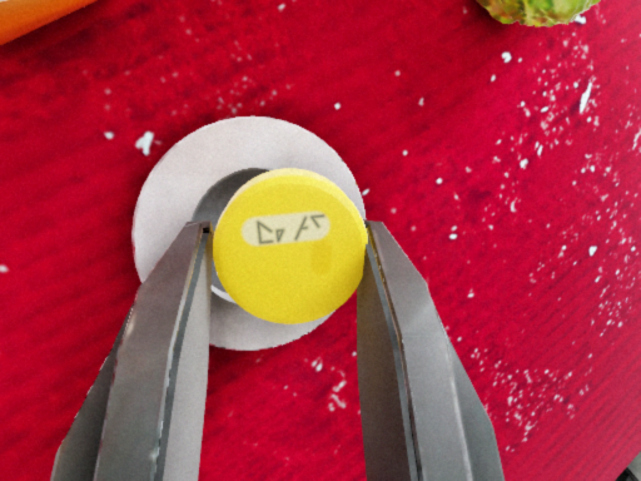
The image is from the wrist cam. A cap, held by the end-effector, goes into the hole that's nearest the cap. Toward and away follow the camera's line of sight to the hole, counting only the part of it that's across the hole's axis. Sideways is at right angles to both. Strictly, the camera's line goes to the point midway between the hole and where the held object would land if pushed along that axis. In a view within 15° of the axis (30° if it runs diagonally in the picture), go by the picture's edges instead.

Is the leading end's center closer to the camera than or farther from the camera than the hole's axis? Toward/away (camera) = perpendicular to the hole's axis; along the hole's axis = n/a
Farther

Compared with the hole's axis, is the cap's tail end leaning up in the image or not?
No

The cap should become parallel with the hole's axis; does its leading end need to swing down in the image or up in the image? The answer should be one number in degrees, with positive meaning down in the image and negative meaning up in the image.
13

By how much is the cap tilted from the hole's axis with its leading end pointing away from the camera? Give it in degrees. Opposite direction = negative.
10

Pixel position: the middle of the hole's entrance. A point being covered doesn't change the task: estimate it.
(262, 238)

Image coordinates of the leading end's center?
(290, 239)

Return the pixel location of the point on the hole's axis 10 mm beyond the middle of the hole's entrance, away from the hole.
(273, 245)

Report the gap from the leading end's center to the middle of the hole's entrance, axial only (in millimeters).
4.7

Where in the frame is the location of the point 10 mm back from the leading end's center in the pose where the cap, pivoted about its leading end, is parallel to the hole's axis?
(305, 246)

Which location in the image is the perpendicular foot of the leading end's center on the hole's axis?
(267, 241)

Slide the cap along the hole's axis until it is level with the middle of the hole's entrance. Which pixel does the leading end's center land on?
(285, 236)
